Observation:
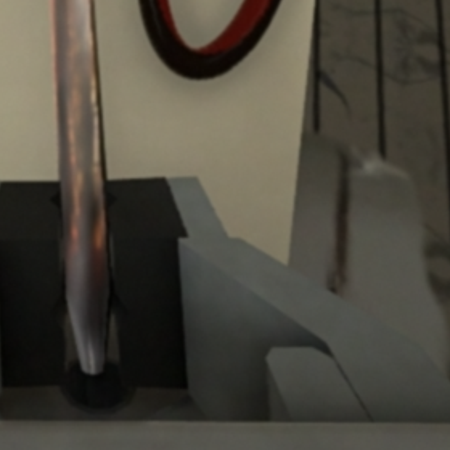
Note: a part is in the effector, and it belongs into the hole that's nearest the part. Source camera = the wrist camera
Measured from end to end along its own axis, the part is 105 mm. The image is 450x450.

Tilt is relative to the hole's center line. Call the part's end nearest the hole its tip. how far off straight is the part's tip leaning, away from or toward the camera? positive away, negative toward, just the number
-7°
